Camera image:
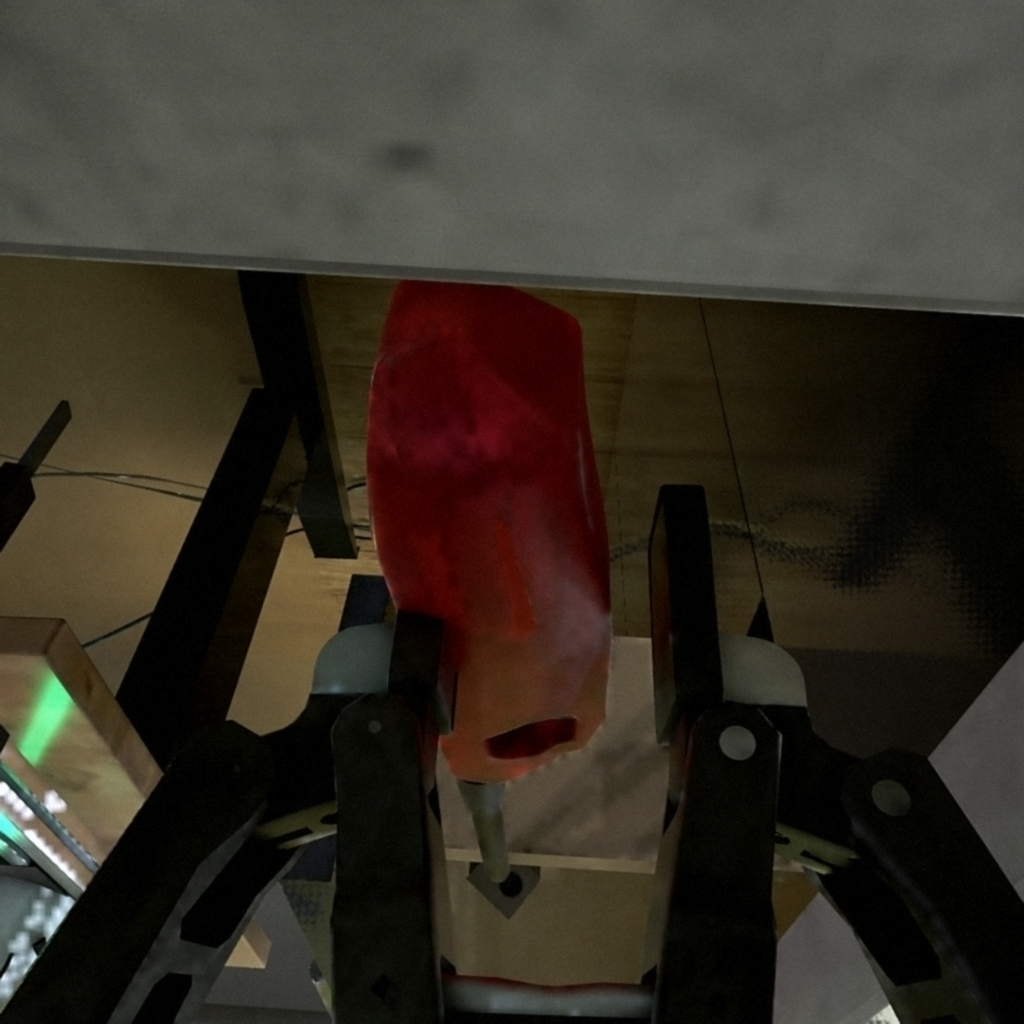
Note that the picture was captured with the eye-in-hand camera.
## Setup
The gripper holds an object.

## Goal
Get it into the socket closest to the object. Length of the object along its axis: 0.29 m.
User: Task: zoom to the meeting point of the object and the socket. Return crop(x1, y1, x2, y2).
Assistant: crop(450, 820, 550, 920)
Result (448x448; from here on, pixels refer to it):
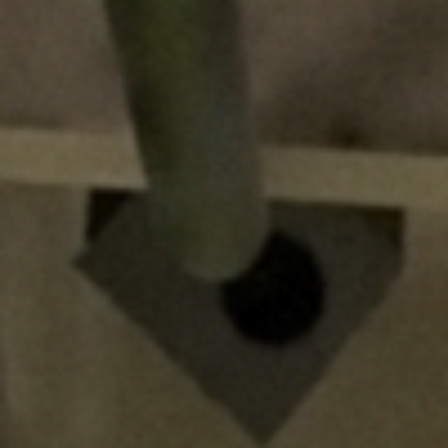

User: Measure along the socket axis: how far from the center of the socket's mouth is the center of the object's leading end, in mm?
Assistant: Unclear from nearly end-on: roughly 116 to 168 mm. A look from the side would settle it.

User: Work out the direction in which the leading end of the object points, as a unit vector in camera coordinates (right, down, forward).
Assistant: [0.02, 0.58, 0.82]

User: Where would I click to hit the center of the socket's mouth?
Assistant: [271, 285]

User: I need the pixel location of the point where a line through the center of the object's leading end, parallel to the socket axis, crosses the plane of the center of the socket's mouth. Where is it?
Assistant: [231, 291]

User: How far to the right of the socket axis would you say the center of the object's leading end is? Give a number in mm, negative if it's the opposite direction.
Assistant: -5

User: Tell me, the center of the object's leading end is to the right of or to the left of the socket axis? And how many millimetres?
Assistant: 5 mm left

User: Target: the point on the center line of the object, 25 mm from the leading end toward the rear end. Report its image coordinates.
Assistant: [203, 157]

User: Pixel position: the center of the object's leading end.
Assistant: [212, 221]

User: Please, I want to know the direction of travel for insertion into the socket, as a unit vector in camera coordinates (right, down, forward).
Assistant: [0.00, 0.45, 0.89]

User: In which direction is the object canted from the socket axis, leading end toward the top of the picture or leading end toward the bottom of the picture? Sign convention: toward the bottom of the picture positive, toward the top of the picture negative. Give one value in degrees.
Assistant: +8.3

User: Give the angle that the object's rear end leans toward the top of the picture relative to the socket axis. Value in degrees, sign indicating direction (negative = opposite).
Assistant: +8.3

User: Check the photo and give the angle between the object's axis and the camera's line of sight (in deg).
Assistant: 11.5

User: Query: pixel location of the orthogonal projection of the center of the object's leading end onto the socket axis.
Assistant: [270, 212]
